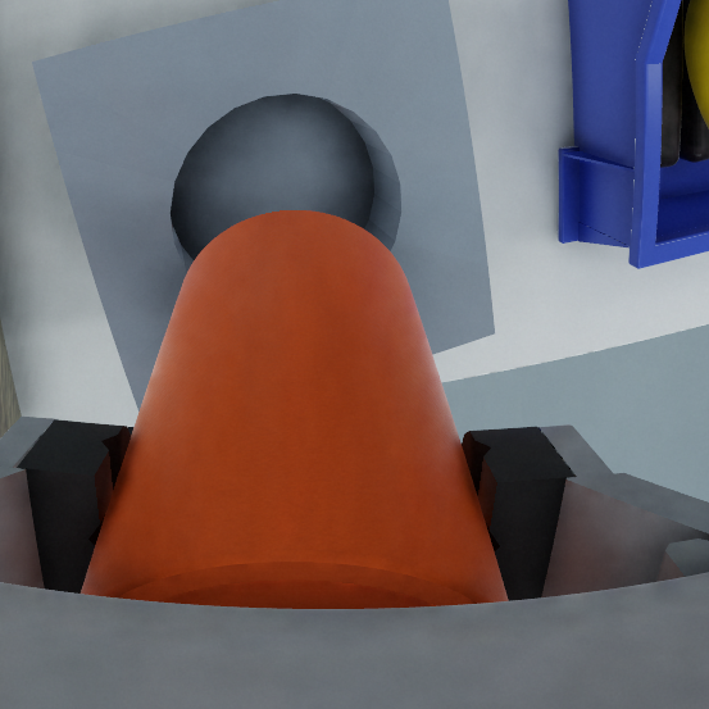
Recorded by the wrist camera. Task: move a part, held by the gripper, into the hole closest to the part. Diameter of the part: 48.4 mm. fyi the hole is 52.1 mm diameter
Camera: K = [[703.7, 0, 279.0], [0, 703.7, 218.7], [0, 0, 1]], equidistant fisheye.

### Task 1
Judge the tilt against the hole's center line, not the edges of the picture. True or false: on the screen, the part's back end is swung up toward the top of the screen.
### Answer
False
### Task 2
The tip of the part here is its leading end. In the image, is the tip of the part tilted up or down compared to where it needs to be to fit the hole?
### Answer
up
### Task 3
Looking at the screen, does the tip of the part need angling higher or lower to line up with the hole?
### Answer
Lower
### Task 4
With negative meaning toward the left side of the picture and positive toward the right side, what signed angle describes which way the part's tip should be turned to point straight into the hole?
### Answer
-12°
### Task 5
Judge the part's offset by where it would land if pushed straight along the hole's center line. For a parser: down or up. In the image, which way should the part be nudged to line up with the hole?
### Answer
up
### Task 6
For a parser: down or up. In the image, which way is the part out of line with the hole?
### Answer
down
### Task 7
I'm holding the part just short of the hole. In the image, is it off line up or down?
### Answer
down
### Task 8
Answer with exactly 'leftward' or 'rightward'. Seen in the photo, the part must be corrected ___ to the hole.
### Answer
rightward
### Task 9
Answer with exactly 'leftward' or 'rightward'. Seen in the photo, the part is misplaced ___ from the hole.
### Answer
leftward
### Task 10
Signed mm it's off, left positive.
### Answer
2 mm
